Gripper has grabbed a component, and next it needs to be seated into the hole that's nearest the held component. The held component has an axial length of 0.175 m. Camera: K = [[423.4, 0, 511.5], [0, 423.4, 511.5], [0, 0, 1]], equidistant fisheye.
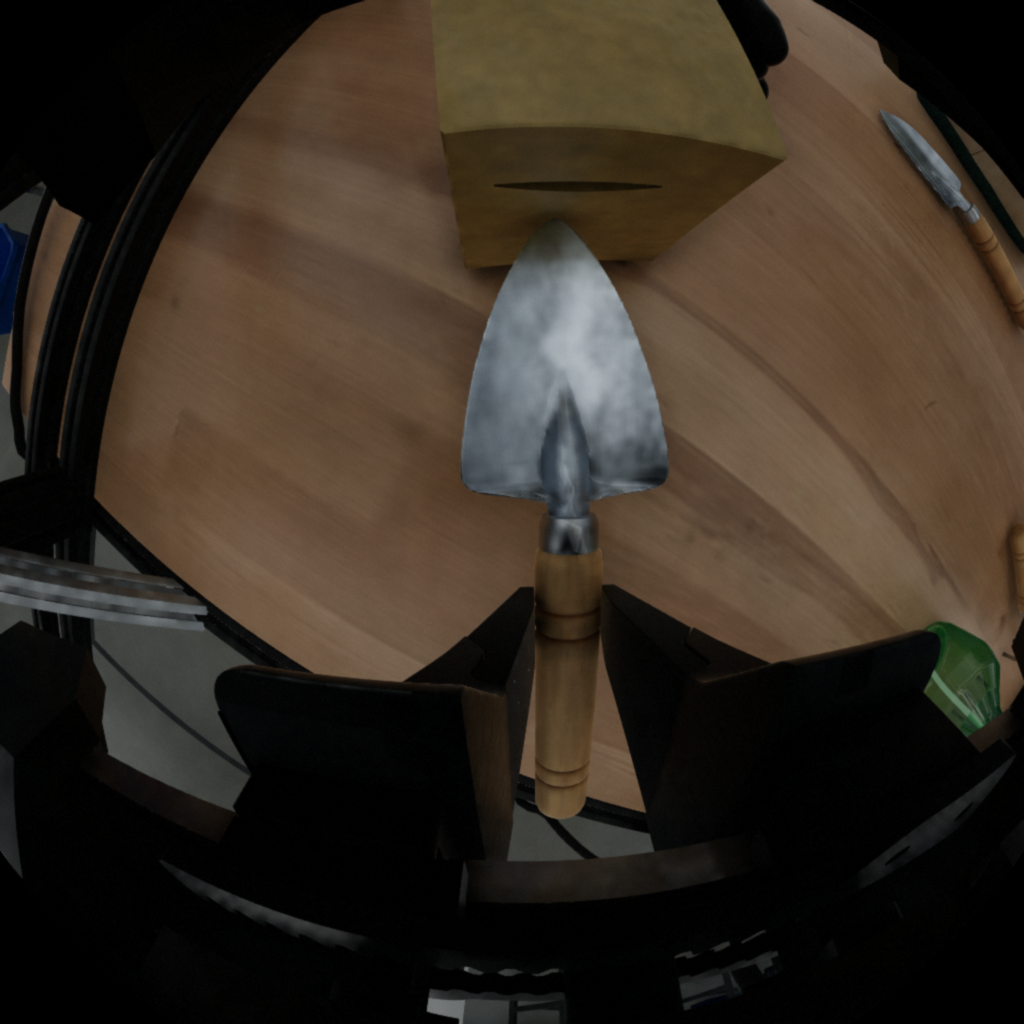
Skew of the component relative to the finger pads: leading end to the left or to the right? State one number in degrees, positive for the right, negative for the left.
0
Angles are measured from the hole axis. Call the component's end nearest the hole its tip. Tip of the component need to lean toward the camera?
Yes
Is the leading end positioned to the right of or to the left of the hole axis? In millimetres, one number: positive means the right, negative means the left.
-7
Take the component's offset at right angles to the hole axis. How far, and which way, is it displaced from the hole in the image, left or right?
7 mm left
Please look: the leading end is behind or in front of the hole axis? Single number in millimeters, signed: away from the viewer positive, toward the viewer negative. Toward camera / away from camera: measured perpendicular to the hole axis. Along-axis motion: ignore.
15
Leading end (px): (555, 218)
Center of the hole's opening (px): (579, 186)
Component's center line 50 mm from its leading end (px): (563, 399)
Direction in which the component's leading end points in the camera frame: [-0.03, -0.99, -0.15]
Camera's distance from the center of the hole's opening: 10.7 cm
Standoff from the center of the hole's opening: 1 mm
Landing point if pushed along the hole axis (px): (554, 214)
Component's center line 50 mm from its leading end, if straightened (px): (578, 399)
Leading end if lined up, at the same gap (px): (580, 191)
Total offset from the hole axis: 16 mm
